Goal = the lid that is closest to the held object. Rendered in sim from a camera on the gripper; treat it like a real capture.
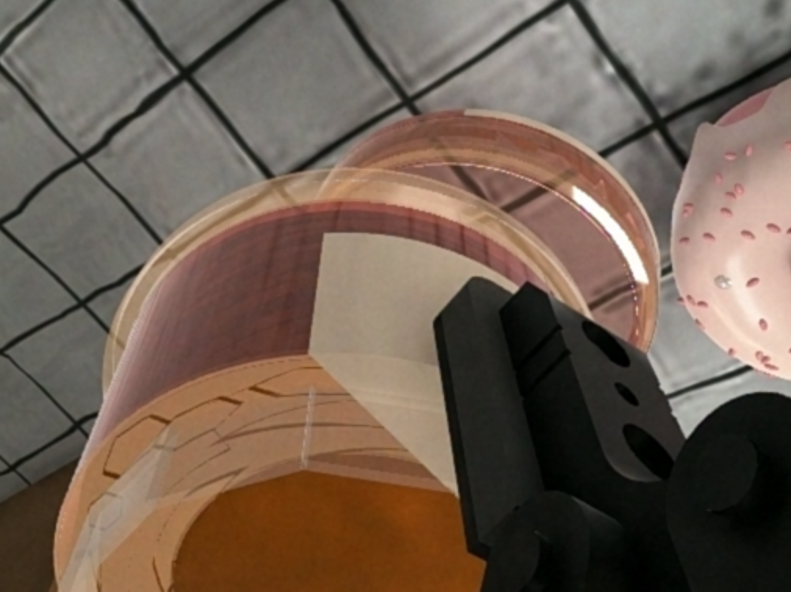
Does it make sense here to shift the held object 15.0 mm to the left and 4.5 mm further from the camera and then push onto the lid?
Not yet. That move goes the wrong way. Tilt the held object's tail end 11 deg to the left and 9 deg further from the camera, pivoting on its leading end. Shift the held object 15.0 mm to the right and 4.5 mm further from the camera. Then guide it straight on.
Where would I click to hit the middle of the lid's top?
(464, 310)
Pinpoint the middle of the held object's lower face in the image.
(355, 384)
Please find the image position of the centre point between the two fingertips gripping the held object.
(328, 519)
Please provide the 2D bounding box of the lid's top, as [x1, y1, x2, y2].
[292, 149, 654, 443]
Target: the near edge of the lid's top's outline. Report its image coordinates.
(520, 159)
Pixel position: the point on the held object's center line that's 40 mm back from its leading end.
(344, 563)
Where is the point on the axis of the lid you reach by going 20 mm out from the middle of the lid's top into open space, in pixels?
(446, 374)
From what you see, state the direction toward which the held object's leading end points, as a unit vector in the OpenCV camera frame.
[0.04, -0.45, 0.89]
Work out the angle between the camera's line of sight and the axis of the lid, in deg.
39 deg
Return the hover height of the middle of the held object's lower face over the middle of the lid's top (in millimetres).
35.1 mm
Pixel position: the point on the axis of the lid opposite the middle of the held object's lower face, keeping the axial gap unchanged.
(430, 431)
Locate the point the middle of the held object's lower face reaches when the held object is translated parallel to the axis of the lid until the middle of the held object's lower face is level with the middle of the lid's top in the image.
(400, 269)
